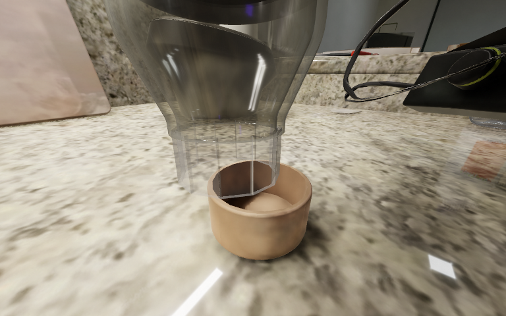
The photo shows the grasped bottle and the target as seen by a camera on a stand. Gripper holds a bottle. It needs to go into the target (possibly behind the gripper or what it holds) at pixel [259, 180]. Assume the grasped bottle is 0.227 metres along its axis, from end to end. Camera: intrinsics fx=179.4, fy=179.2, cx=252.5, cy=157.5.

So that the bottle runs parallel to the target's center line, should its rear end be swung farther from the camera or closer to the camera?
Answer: closer
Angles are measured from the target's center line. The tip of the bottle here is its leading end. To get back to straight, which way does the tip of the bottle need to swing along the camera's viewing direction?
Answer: Away from the camera
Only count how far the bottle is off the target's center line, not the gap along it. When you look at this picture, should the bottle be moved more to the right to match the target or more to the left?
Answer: right
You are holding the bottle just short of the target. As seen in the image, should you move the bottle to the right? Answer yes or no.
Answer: Yes
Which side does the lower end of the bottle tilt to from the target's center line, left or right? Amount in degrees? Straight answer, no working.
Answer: 0°
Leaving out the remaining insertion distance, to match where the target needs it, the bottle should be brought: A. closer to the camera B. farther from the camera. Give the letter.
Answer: B
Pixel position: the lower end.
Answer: [230, 172]
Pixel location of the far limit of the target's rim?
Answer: [256, 160]
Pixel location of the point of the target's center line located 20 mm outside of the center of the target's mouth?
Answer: [260, 138]
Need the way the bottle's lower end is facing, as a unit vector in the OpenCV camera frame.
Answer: [0.00, 0.95, 0.32]
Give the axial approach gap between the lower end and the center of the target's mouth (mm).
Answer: 6.1 mm
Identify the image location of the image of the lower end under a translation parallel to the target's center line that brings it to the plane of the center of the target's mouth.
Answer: [231, 185]
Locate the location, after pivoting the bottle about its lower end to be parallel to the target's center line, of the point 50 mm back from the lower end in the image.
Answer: [224, 28]
